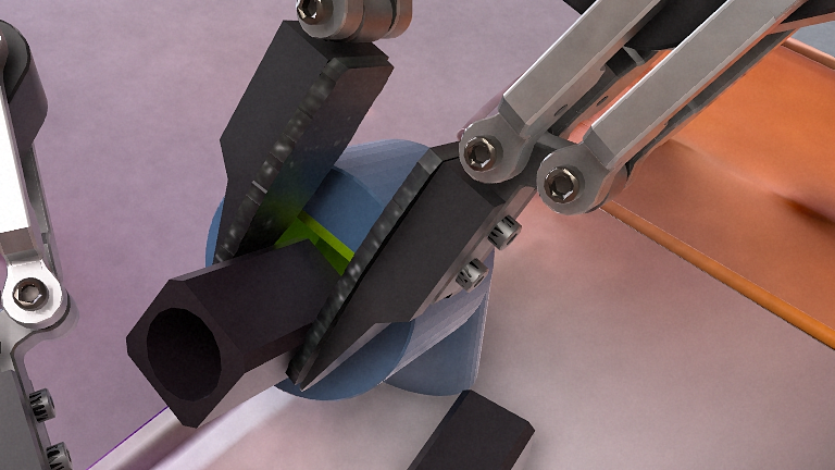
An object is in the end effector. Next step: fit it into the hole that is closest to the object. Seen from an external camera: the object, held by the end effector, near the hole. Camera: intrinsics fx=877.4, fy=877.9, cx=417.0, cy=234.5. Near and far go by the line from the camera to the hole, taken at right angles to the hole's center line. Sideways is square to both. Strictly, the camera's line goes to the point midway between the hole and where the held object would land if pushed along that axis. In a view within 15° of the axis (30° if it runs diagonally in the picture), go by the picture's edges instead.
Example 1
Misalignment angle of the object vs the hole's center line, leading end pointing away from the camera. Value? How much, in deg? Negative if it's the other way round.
-1.7
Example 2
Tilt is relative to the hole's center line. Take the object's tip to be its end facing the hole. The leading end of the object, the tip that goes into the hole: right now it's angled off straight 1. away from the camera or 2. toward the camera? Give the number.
2
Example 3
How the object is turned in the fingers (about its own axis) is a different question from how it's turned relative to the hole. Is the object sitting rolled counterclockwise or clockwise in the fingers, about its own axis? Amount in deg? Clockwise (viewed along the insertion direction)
6.4° clockwise
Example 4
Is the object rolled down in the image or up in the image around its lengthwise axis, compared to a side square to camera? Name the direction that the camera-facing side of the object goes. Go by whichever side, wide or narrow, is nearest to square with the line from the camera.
up
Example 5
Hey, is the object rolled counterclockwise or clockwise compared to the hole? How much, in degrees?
9.7° clockwise
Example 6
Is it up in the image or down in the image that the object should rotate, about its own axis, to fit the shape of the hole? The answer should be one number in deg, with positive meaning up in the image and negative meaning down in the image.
9.7
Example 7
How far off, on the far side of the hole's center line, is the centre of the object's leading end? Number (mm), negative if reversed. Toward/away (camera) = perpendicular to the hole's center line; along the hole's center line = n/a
-1.5
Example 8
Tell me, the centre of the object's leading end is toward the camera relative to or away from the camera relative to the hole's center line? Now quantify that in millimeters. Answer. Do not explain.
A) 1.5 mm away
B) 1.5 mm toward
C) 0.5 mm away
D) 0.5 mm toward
B
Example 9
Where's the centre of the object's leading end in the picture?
(311, 297)
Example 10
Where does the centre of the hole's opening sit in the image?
(303, 283)
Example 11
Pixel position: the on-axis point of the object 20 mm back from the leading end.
(251, 324)
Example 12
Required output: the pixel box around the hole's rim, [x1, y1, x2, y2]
[244, 210, 367, 354]
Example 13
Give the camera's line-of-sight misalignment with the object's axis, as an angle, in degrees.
37.8
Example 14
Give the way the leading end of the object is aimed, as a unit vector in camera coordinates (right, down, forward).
[0.46, -0.19, 0.87]
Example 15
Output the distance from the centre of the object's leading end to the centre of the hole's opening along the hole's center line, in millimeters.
1.5
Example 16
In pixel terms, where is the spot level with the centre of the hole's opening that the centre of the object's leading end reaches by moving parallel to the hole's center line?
(315, 296)
